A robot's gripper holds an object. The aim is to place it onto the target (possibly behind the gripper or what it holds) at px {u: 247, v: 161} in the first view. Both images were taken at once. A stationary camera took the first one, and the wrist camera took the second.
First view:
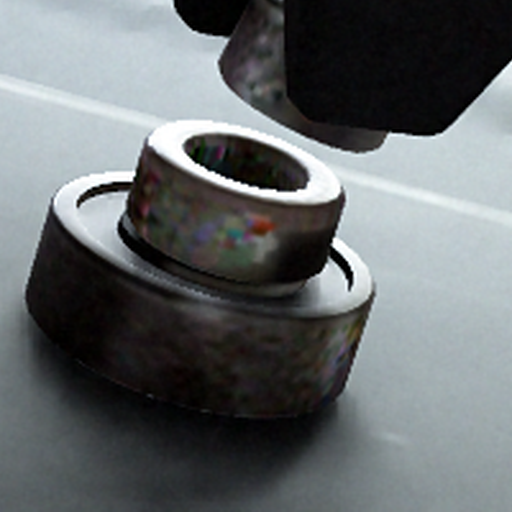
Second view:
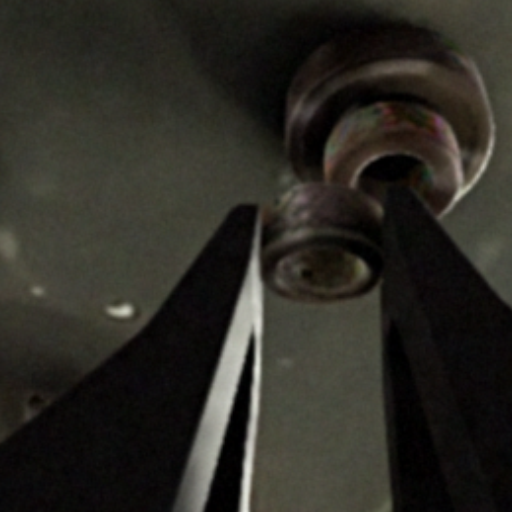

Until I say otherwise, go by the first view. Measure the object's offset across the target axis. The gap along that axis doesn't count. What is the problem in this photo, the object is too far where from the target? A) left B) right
B
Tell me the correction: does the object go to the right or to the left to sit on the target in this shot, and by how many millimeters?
To the left, 2.8 millimeters
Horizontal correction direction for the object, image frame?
left
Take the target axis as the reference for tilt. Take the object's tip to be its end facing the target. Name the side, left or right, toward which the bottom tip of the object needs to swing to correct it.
right
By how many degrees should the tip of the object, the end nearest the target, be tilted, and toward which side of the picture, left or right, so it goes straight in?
10° to the right
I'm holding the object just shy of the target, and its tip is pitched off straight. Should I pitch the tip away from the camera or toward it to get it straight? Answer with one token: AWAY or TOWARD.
AWAY
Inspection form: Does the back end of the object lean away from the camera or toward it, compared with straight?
The back end leans 5° away from the camera.
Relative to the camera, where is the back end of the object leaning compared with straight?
Away from the camera
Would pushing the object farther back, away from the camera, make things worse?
No
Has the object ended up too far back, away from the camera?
No
